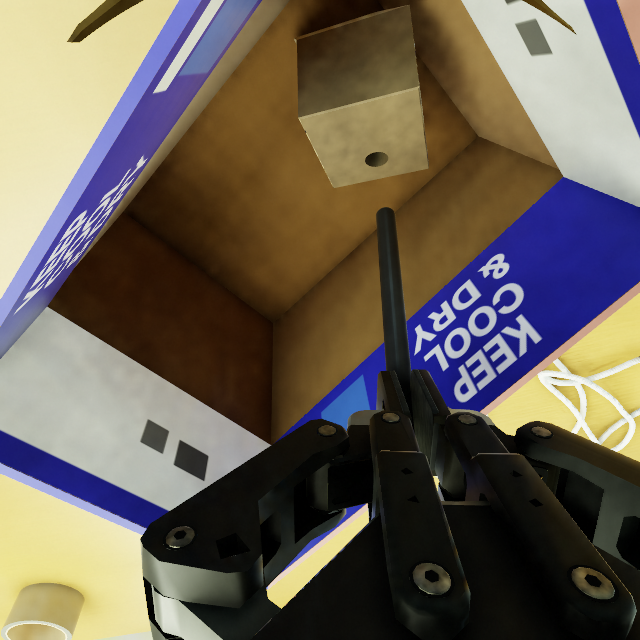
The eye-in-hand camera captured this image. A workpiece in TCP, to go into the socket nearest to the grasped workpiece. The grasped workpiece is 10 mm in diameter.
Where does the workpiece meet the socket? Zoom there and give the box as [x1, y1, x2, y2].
[250, 100, 440, 290]
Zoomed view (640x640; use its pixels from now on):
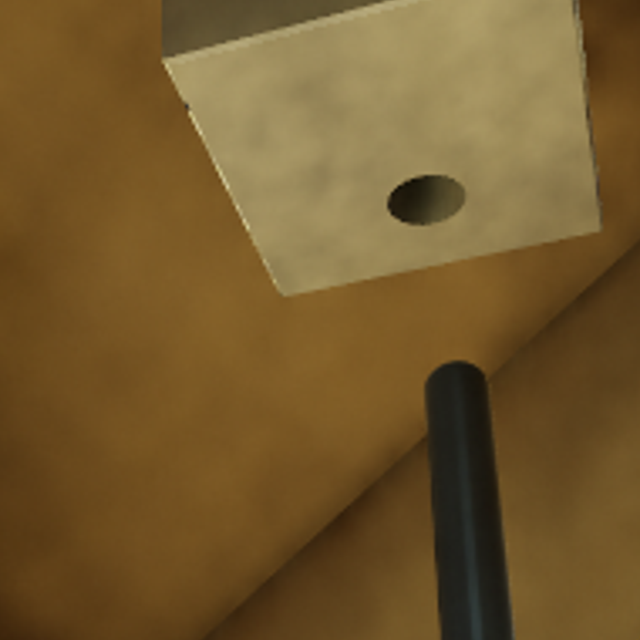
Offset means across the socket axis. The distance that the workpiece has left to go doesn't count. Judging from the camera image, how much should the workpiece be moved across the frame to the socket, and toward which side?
2.3 mm toward the left
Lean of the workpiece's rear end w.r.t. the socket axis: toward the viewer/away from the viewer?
toward
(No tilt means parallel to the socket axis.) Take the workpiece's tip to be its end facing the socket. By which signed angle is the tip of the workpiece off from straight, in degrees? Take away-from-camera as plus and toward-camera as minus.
+16°
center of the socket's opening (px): (426, 200)
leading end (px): (455, 376)
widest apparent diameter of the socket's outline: 79 px
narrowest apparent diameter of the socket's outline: 49 px
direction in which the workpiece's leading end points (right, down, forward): [0.02, -0.84, 0.54]
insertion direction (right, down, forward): [-0.03, -0.96, 0.29]
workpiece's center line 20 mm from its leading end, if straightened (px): (464, 494)
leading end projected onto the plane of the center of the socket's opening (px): (440, 192)
